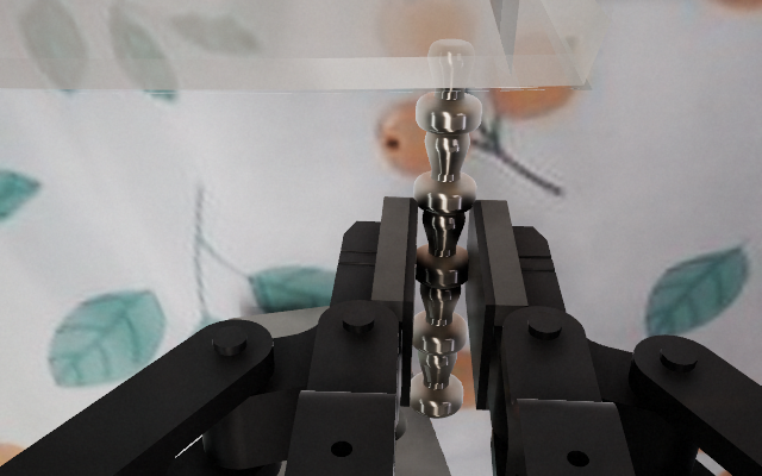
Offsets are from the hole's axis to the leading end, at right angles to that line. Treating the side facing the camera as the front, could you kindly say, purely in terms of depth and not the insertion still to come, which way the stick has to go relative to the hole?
Toward the back
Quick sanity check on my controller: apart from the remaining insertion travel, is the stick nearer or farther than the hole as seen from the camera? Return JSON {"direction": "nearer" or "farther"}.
{"direction": "nearer"}
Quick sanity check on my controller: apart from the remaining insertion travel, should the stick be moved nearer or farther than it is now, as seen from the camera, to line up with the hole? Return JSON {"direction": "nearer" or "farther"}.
{"direction": "farther"}
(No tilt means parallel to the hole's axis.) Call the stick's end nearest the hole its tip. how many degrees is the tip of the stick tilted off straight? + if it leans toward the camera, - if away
+3°
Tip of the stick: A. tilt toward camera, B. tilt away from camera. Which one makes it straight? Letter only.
B
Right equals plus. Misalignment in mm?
13 mm
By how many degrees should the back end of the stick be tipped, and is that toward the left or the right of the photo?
2°, toward the left.
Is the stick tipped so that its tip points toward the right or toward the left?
Its tip points toward the left.
